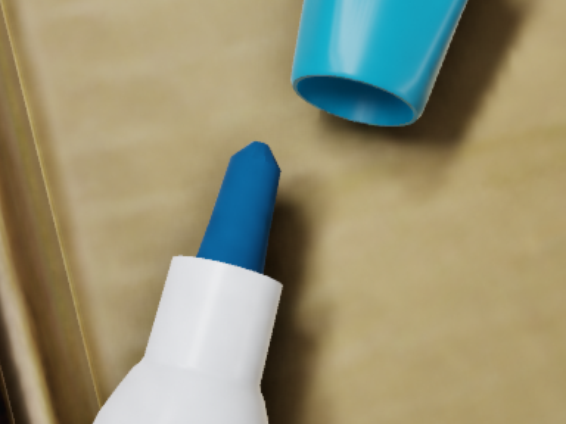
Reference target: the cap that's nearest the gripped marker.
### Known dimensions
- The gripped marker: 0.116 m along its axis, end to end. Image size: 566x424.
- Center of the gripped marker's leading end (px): (260, 144)
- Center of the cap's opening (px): (354, 101)
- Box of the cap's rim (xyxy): [296, 76, 413, 124]
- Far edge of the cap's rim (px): (347, 118)
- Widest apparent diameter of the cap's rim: 121 px
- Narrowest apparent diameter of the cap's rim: 38 px
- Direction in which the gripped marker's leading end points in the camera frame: [0.24, -0.96, 0.11]
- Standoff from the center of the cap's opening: 6 mm
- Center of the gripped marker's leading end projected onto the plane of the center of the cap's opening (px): (279, 77)
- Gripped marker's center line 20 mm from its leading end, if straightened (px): (199, 358)
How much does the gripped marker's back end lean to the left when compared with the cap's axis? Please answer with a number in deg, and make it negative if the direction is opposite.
-1
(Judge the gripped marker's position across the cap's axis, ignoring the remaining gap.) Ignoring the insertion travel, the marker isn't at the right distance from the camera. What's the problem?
It's too close to the camera.
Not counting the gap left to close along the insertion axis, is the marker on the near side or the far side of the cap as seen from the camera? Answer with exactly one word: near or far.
near
